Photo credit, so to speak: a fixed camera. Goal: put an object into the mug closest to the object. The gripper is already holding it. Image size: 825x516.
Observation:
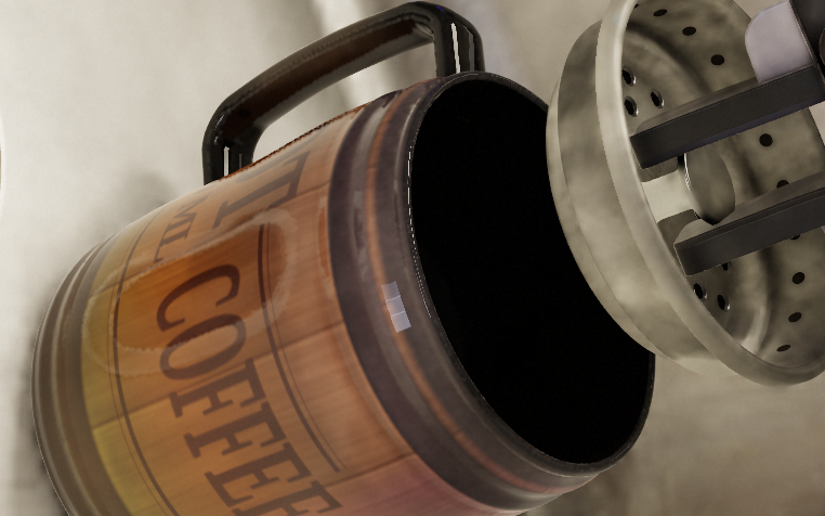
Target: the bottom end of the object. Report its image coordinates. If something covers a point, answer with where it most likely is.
(640,207)

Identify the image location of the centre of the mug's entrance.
(542,264)

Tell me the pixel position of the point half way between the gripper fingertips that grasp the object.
(663,198)

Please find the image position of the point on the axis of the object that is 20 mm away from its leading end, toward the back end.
(726,174)

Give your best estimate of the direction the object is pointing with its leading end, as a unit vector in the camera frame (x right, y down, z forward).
[-0.76, 0.32, 0.56]

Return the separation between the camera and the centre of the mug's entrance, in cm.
30.5 cm

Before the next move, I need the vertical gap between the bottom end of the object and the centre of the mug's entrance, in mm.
23 mm

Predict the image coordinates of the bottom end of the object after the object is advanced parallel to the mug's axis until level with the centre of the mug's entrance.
(548,245)

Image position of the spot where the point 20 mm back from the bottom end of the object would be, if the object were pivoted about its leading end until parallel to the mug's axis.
(728,170)

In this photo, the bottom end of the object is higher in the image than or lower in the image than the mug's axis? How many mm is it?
higher, 3 mm

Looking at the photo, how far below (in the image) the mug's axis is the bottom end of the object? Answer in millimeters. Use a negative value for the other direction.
-3

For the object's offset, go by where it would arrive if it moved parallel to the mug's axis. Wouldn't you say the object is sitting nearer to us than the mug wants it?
No

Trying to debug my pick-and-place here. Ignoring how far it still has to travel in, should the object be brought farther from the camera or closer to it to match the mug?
Closer

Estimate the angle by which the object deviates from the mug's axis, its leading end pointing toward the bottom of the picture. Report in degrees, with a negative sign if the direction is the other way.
-1

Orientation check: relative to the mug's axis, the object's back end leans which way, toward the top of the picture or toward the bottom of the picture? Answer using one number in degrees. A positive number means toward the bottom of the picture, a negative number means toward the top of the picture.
1

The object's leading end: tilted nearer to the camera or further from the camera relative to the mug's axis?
further

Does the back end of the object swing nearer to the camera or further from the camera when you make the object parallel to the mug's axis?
further
